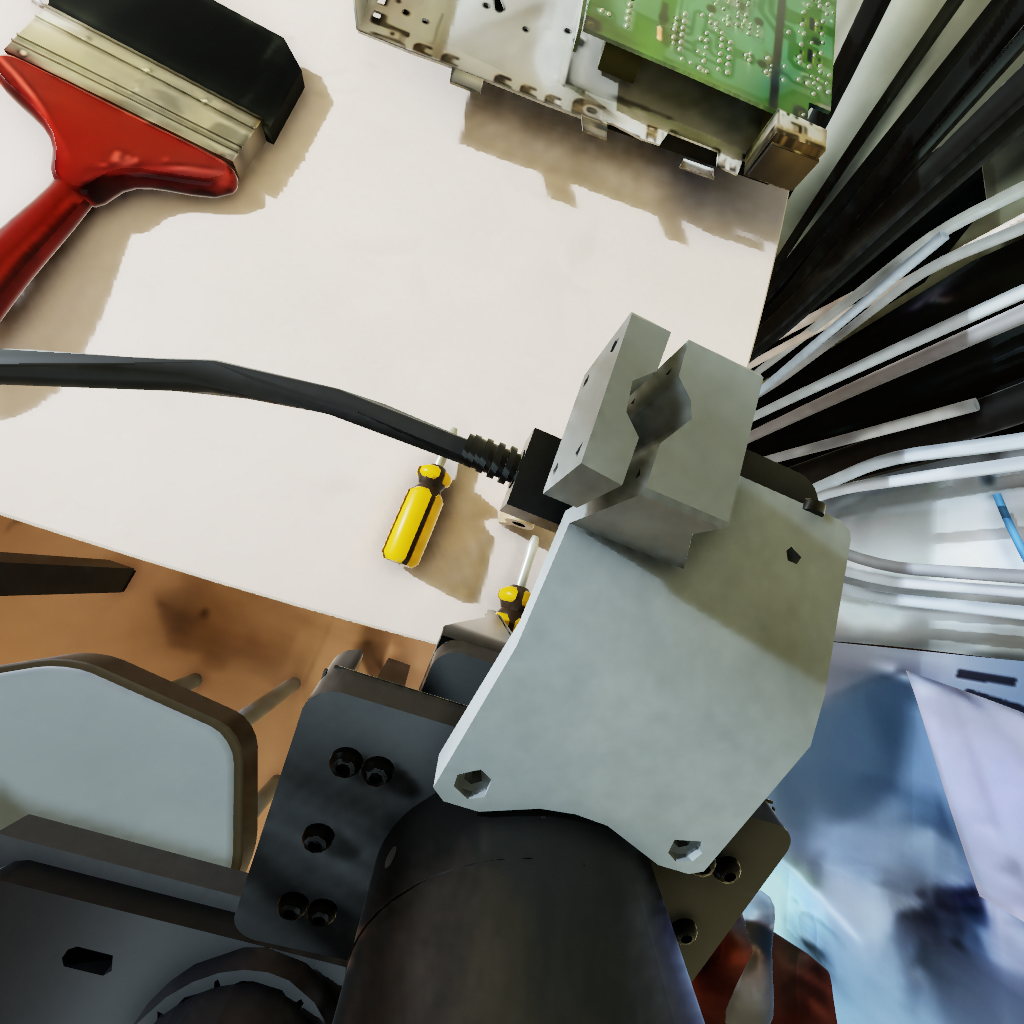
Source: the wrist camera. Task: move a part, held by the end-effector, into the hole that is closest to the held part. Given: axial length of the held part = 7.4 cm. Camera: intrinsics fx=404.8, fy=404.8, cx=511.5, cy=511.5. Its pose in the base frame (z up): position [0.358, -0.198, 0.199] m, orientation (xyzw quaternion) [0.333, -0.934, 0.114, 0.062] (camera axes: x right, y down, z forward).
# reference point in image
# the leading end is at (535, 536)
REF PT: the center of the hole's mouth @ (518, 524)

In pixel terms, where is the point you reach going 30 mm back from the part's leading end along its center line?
(516, 598)
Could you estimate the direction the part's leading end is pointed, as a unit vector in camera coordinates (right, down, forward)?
[0.29, -0.89, 0.34]
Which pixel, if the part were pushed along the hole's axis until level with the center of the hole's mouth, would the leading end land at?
(537, 531)
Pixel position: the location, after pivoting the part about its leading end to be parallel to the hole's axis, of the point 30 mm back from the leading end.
(513, 598)
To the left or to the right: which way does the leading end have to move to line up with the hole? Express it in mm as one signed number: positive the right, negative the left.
-9.3
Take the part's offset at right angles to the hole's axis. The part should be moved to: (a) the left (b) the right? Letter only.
a
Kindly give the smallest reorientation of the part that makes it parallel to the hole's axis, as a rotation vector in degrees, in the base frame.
[-6, -2, -1]
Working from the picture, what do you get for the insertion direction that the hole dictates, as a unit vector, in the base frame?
[0.31, -0.95, 0.00]
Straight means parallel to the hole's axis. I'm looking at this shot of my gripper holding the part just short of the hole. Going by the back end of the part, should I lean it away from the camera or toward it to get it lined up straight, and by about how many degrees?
Away from the camera, 7°
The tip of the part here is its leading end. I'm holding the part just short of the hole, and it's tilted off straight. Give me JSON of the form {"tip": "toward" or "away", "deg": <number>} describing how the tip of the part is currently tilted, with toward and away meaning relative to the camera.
{"tip": "away", "deg": 7}
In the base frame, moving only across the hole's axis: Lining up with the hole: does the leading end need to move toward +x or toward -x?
+x
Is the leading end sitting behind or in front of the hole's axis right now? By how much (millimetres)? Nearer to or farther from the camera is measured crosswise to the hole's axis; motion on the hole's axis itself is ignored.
Unclear from this view: somewhere between 2.0 mm in front and 8.0 mm behind. A closer look or another angle would help.
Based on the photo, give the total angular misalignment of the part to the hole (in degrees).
7°
